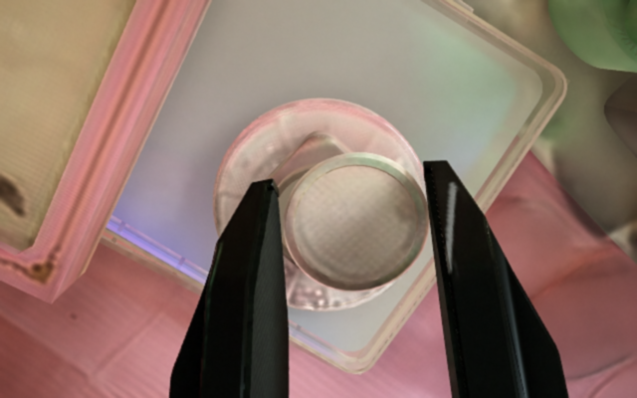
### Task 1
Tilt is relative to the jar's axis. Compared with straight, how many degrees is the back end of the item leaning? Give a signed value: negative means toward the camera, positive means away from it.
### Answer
-8°
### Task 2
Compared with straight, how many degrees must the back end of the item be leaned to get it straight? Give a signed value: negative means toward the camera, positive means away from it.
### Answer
+8°
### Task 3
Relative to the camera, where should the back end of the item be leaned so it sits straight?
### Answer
Away from the camera
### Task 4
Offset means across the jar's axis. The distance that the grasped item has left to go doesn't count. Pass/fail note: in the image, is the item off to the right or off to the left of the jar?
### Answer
Off to the right
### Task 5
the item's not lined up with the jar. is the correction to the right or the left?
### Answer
to the left
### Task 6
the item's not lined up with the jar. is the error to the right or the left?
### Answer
to the right
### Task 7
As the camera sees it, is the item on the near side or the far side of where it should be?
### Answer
the near side
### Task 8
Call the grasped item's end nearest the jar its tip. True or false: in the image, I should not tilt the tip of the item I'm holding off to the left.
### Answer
False
